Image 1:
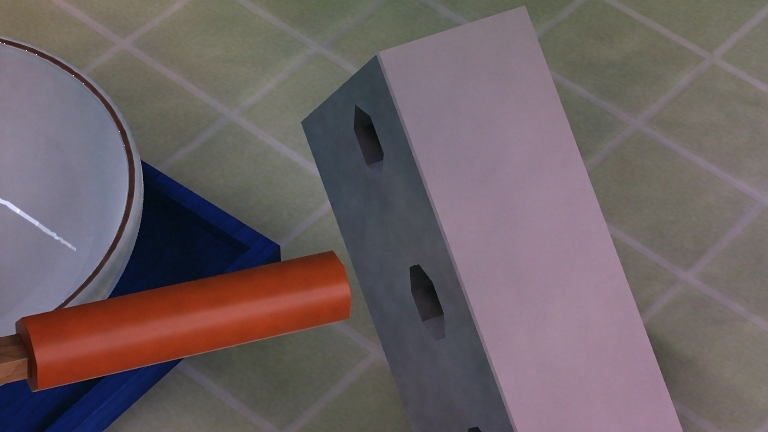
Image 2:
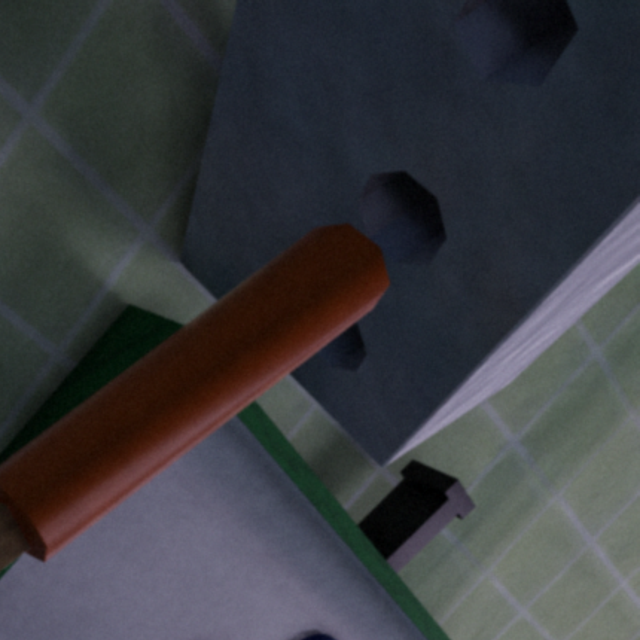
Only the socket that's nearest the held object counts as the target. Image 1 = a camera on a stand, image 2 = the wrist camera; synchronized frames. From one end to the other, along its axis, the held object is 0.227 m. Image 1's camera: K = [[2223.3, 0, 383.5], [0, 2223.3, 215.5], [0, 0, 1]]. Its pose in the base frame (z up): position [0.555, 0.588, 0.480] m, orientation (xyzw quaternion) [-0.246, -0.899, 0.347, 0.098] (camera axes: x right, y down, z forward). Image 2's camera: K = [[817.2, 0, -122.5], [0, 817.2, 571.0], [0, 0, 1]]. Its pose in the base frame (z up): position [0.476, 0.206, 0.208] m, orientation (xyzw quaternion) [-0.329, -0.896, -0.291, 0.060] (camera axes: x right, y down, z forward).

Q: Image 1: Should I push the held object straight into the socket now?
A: No. Swing the held object's rear end 6 degrees down in the image and 5 degrees farther from the camera, pivoting on its leading end. Shift the held object 10.5 mm down in the image and 5.0 mm farther from the camera. Then guide it straight in.
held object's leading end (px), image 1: (337, 285)
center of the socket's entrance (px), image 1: (427, 302)
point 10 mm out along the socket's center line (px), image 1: (388, 316)
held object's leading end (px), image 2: (345, 267)
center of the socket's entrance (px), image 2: (400, 219)
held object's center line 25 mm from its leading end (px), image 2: (237, 349)
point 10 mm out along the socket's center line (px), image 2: (354, 250)
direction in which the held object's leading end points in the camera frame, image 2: [0.79, -0.60, 0.10]
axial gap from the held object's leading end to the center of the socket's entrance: 20.6 mm
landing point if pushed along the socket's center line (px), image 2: (446, 198)
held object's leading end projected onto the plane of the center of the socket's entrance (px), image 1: (418, 257)
